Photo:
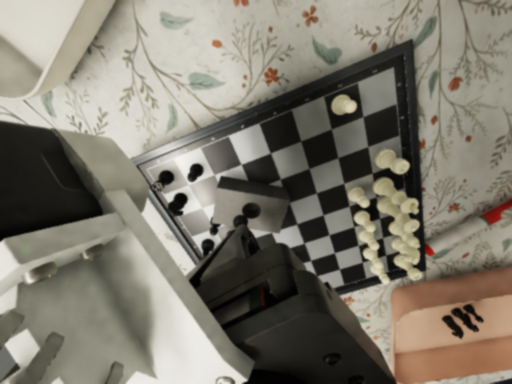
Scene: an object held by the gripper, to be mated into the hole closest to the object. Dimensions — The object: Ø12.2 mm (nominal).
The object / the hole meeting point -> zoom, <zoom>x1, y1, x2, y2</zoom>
<zoom>190, 150, 290, 250</zoom>
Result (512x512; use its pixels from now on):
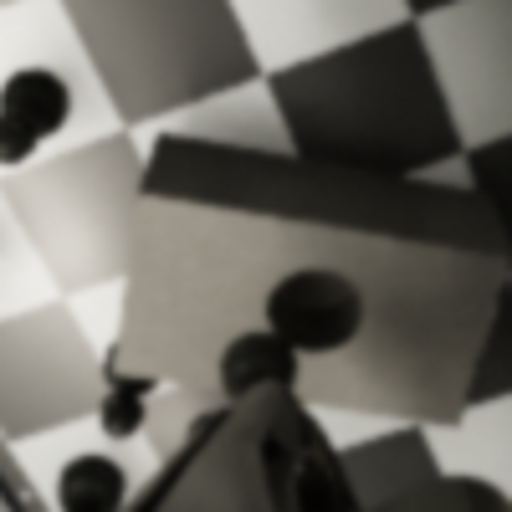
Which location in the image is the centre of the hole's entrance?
x=315, y=311
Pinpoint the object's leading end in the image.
x=259, y=362
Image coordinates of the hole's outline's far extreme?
x=313, y=352
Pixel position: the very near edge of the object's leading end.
x=260, y=330
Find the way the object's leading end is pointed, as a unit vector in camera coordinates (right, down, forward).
[-0.02, -0.43, 0.90]
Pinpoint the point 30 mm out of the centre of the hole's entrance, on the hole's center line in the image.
x=316, y=418
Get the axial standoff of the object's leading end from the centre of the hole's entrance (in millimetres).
12 mm
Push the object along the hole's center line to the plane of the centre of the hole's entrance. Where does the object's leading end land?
x=262, y=322
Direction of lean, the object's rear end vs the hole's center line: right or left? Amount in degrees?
Can't tell exactly from this view: probably between 14° left and 18° right. I'd look again from closer, or from another side.
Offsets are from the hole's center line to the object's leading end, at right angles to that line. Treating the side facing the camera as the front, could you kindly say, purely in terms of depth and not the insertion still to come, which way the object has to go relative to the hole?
Toward the front
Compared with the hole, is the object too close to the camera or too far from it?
Too far
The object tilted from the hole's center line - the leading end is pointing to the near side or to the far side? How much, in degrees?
Hard to tell from this view: probably between 27° to the near side and 5° to the far side. I'd look again from closer, or from another side.
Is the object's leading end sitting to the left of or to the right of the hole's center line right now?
left
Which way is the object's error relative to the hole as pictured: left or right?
Left
